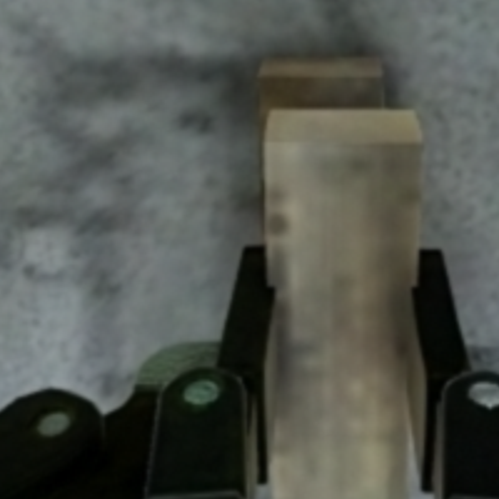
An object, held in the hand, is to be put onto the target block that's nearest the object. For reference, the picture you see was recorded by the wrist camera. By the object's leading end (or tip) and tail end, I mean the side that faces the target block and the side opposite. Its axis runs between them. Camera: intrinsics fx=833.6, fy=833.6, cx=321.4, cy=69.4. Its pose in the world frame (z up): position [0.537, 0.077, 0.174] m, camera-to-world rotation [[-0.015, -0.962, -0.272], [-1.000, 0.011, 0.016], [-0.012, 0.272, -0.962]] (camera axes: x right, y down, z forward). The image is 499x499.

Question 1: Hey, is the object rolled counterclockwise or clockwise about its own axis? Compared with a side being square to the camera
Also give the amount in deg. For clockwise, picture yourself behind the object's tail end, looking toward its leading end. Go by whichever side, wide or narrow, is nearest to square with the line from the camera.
1.2° clockwise
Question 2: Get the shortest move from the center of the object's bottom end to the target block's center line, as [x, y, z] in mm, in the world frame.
[-0.5, 3.6, 0.0]
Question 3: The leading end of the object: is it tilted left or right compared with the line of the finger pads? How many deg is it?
0.3° left
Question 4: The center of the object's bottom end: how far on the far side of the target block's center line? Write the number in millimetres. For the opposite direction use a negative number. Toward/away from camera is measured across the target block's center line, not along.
-0.6
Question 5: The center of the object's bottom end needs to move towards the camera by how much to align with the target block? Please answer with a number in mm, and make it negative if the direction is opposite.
-0.6
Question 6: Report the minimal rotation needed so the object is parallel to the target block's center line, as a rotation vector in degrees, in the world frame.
[0, 3, 0]
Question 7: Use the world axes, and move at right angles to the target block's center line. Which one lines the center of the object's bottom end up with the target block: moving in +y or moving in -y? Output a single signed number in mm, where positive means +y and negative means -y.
+3.6
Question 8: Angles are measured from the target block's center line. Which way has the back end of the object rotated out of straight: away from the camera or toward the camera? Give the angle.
Away from the camera, 3.1°
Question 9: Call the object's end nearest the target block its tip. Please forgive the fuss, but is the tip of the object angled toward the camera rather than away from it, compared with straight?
Yes
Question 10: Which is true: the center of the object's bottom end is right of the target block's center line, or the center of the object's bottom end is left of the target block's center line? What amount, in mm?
3.6 mm right
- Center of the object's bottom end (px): (340, 294)
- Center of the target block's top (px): (322, 247)
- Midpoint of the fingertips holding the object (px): (341, 291)
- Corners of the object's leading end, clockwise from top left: (269, 107), (415, 108), (401, 454), (277, 453)
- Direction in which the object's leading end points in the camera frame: [0.01, -0.32, 0.95]
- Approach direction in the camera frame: [0.01, -0.27, 0.96]
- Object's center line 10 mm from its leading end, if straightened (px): (341, 324)
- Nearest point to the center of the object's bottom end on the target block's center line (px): (321, 297)
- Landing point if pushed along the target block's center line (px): (339, 245)
